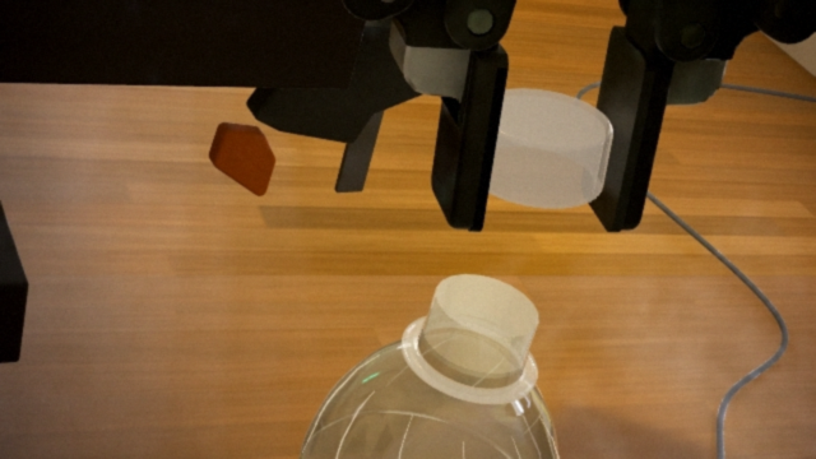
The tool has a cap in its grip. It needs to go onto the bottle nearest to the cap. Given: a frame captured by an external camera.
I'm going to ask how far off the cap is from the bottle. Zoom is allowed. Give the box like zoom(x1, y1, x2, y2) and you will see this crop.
zoom(320, 10, 710, 400)
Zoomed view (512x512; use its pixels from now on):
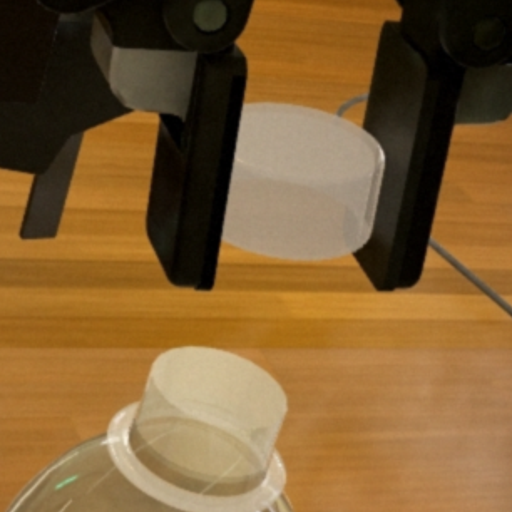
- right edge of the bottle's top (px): x=287, y=409
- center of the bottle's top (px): x=219, y=386
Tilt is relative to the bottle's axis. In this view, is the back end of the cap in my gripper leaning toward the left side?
Yes
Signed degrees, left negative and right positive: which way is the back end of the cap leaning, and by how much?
-7°
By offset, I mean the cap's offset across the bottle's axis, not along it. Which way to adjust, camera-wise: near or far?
Far.
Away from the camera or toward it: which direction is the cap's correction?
Away from the camera.
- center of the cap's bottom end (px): x=280, y=215
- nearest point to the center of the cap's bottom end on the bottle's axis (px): x=279, y=210
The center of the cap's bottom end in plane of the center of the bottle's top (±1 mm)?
no
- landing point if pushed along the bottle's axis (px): x=220, y=392
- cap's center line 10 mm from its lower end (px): x=290, y=159
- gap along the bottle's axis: 35 mm
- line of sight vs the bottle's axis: 59°
